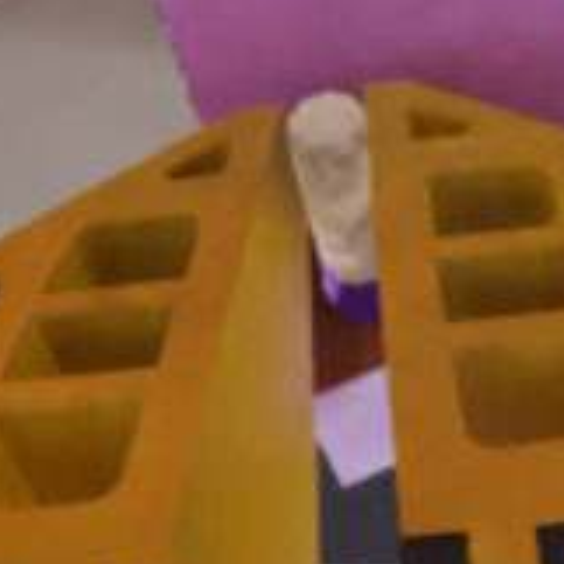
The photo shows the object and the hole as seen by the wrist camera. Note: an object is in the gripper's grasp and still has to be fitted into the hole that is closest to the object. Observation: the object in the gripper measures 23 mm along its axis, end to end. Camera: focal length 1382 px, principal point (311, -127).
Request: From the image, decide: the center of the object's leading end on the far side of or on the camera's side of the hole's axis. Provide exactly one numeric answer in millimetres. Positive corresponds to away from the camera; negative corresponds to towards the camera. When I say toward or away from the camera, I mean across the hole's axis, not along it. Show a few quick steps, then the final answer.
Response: Leading end at (359, 256), hole at (378, 265)
Gap along the axis ≈ 2.2 mm
Pushed straight in, it lands at (361, 263)
Its miss has a component of 6.6 px away from the camera
Scale that way ≈ 9.26 px/mm
Offset = 6.6 / 9.26 = 0.7 mm
So: 0.7
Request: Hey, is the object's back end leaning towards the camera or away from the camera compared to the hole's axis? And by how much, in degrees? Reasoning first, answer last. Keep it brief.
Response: If it were straight, the object would be seen about 21° from end-on
It's seen about 33° from end-on
Its back end leans 33 - 21 = 12° away from the camera, so its leading end points towards the camera
So: away, 12°
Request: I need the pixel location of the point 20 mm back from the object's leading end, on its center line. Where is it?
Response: (330, 138)
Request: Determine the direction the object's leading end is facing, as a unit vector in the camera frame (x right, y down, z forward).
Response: [0.16, 0.74, 0.66]
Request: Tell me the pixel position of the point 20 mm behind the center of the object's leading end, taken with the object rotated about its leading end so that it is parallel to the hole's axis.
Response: (336, 179)
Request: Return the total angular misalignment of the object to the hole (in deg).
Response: 13°
